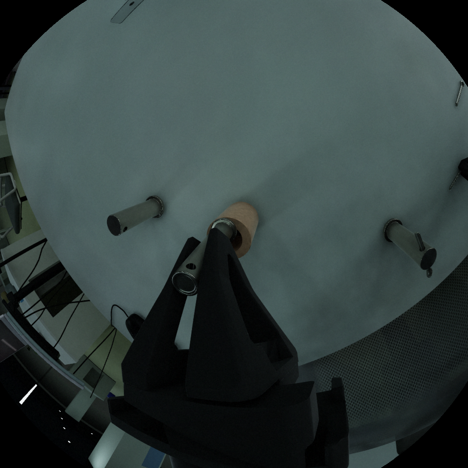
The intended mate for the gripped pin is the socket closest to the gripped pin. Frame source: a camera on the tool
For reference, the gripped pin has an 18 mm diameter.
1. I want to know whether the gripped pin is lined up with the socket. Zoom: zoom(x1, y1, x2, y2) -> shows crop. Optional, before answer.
zoom(170, 190, 280, 300)
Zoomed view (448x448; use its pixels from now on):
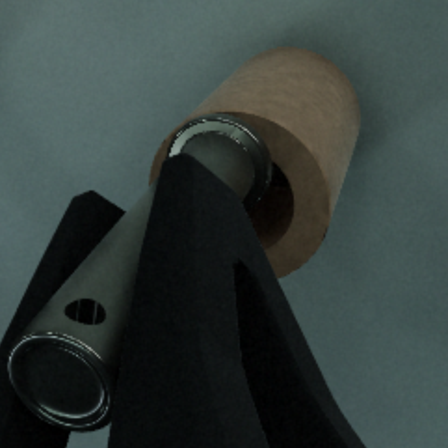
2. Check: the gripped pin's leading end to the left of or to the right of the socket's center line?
left
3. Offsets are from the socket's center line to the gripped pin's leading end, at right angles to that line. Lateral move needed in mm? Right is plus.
2.6 mm
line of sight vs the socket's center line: 27 degrees
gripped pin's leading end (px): (220, 163)
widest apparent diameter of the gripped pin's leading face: 106 px
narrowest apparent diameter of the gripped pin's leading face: 95 px
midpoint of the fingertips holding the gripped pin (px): (154, 190)
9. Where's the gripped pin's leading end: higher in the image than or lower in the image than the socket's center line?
higher
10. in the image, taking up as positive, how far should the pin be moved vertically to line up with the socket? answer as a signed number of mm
-6.9 mm
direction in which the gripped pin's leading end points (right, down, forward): [0.21, -0.37, 0.90]
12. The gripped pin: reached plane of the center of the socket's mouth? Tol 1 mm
yes
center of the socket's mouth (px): (236, 201)
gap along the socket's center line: 0.3 mm
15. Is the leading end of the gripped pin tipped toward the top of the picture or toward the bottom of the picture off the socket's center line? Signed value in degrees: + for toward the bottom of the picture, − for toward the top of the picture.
-1
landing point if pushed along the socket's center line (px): (221, 162)
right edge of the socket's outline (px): (294, 206)
